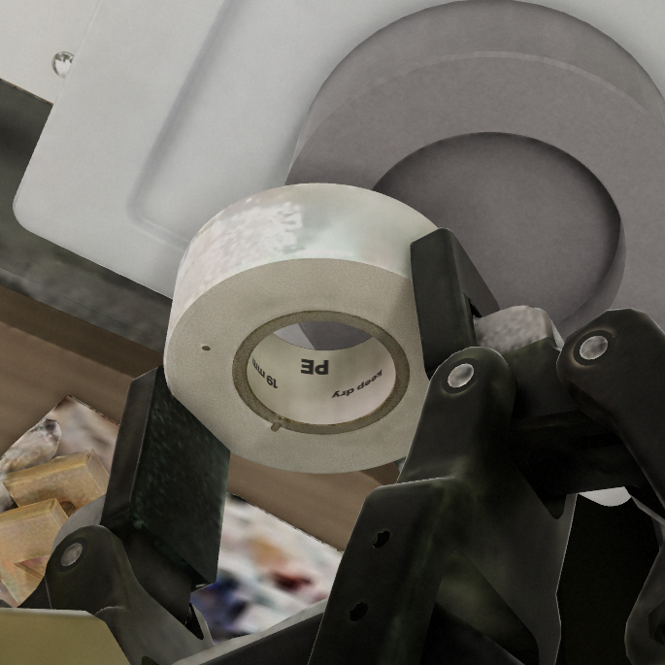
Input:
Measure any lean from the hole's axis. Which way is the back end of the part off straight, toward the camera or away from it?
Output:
Away from the camera, by 9°.
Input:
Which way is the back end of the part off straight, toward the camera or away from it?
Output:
Away from the camera, by 9°.
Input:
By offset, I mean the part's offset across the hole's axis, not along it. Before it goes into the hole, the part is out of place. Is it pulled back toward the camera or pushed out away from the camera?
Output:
Pulled back
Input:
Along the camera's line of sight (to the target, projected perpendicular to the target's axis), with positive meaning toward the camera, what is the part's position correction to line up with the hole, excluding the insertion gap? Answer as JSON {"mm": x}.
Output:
{"mm": -5}
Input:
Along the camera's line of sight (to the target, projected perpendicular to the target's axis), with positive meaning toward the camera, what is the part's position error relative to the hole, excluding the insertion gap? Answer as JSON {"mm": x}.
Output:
{"mm": 5}
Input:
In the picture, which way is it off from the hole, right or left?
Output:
left
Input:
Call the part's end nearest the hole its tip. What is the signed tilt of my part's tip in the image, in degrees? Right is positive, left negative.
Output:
-5°
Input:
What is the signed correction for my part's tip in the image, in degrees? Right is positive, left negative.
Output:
5°
